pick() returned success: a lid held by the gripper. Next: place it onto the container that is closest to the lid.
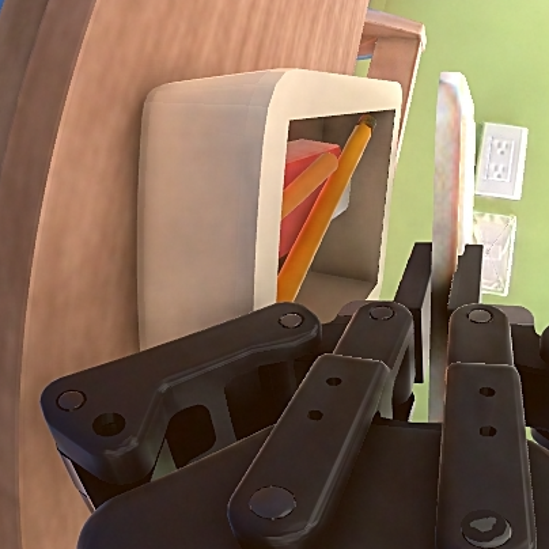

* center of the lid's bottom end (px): (450, 243)
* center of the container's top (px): (347, 230)
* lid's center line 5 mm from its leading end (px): (463, 243)
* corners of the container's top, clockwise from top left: (270, 63), (404, 82), (381, 297), (254, 494)
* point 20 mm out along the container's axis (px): (400, 239)
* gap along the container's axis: 37 mm
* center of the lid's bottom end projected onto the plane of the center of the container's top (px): (359, 229)
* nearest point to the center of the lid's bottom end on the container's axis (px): (446, 245)

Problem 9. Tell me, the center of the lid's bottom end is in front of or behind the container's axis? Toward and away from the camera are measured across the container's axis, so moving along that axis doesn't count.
behind

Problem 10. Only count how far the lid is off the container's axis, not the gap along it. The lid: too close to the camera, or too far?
Too far

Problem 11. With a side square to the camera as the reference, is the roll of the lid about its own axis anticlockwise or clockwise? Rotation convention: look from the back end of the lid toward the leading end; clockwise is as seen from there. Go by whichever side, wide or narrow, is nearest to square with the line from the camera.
anticlockwise

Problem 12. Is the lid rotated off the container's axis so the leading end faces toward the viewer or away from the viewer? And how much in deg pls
0.7 degrees toward

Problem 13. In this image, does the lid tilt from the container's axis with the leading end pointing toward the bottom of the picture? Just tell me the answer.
yes

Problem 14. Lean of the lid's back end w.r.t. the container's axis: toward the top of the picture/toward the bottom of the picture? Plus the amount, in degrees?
5.6 degrees up

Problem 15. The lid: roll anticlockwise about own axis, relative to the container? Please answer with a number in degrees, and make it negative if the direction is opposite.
-3.8

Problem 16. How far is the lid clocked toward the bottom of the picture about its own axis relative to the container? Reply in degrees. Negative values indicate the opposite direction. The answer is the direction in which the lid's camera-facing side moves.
-3.8
